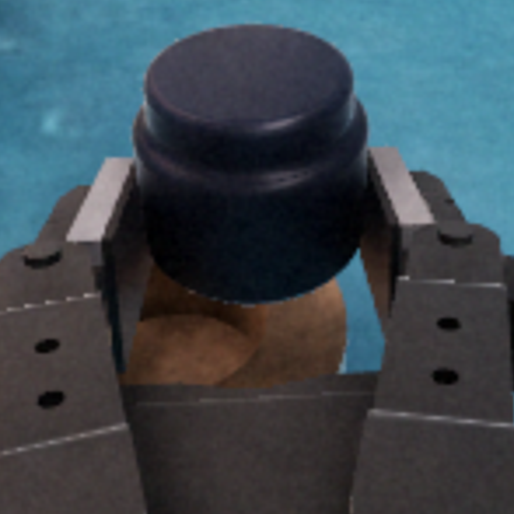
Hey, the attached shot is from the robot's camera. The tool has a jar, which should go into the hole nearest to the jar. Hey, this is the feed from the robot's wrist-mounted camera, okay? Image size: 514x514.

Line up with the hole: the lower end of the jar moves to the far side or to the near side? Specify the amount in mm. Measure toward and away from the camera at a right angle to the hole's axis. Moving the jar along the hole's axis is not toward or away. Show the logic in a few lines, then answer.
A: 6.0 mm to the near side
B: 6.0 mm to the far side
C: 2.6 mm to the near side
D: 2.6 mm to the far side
Leading end at (255,230), hole at (167,315)
Gap along the axis ≈ 26.4 mm
Pushed straight in, it lands at (255,330)
Its miss has a component of 22.1 px to the near side
Scale that way ≈ 3.66 px/mm
Offset = 22.1 / 3.66 = 6.0 mm
Answer: B
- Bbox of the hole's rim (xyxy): [65, 248, 267, 397]
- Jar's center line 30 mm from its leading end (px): (249,93)
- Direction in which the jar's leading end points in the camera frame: [0.00, 0.85, 0.53]
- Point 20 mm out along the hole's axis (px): (161,241)
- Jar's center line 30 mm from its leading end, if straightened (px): (254,92)
